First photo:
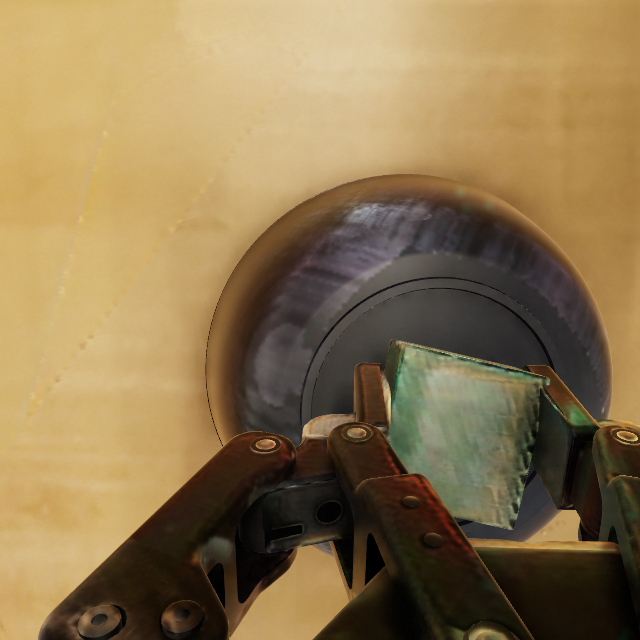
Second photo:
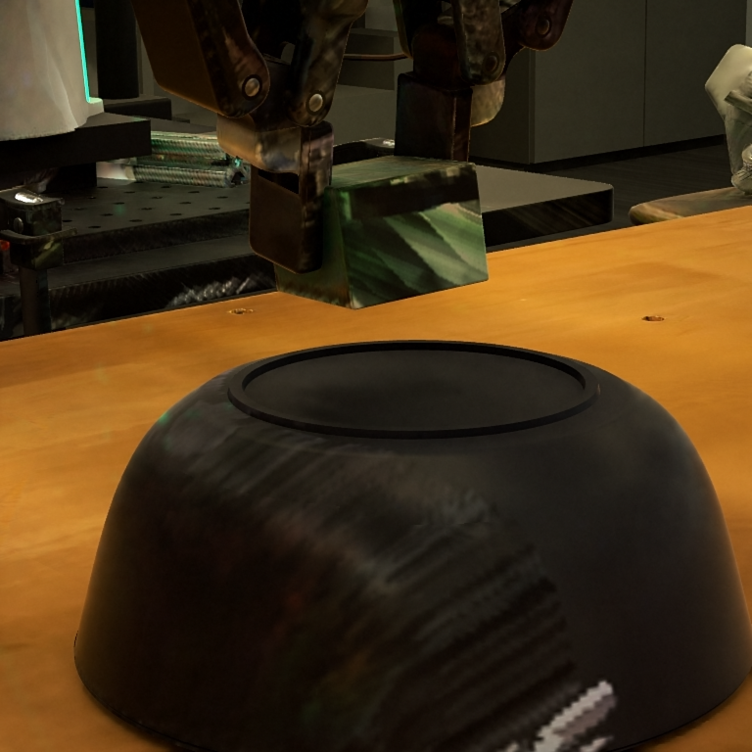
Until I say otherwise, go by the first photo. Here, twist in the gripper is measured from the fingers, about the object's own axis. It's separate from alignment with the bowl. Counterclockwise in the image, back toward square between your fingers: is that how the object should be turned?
Yes

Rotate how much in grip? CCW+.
+11°

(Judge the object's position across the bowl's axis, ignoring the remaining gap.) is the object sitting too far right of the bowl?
no

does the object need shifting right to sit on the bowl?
yes

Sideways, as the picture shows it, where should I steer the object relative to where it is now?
Further right

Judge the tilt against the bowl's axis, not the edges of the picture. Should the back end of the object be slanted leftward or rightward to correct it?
It should be slanted rightward.

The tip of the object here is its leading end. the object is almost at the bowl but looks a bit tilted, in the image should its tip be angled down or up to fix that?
its tip should be angled up.

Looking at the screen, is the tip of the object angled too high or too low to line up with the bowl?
Too low

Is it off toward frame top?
Yes

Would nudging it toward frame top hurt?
Yes
